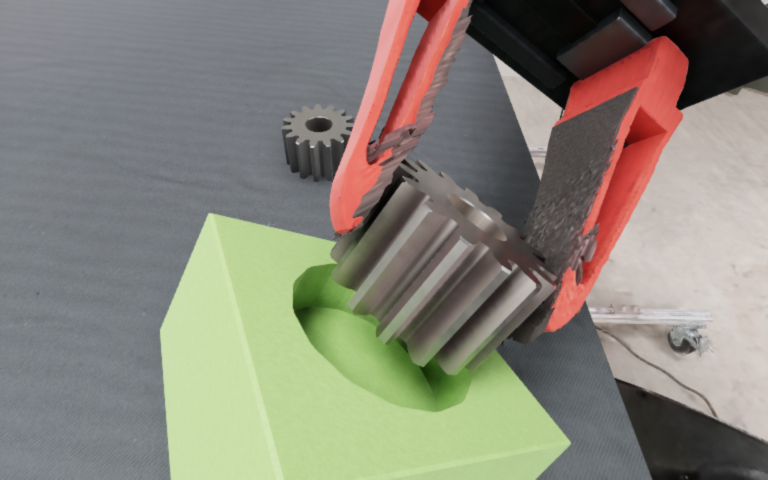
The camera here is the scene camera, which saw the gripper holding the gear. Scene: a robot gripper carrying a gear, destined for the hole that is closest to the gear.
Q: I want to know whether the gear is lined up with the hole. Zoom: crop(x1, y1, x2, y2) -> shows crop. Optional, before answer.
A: crop(160, 140, 500, 480)
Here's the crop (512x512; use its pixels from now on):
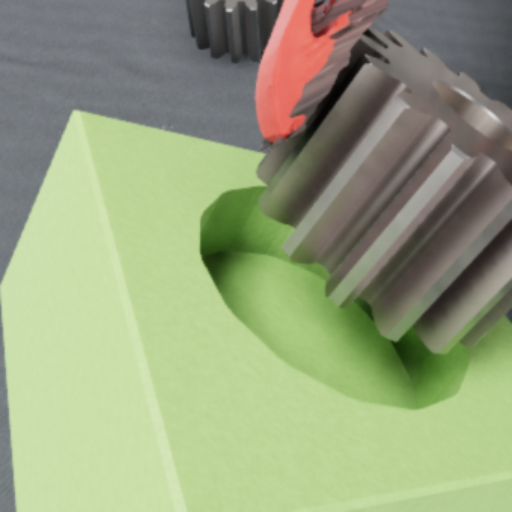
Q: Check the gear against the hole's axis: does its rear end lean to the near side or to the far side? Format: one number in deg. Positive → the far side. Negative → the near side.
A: -0.7
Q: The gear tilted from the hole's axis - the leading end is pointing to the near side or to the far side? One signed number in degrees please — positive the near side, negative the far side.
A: -0.7
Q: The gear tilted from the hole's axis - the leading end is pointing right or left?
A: left
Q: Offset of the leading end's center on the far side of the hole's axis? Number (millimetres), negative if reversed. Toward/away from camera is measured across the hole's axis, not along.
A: 2.3
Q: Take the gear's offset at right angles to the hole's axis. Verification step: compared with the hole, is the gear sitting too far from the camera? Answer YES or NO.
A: YES
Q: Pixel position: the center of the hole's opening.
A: (339, 280)
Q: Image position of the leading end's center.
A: (372, 241)
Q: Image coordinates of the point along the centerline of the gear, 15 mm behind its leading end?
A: (431, 170)
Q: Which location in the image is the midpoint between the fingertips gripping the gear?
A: (421, 240)
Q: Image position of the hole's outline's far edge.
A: (375, 228)
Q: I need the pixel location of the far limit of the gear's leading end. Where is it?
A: (400, 198)
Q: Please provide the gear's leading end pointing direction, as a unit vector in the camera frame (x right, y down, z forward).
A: [-0.56, 0.74, 0.37]
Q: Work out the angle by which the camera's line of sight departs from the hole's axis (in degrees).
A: 60.0°
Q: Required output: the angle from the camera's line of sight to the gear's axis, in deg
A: 63.9°
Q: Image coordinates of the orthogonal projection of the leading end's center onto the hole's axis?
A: (364, 243)
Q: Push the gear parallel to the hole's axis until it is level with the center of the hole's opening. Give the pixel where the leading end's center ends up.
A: (347, 277)
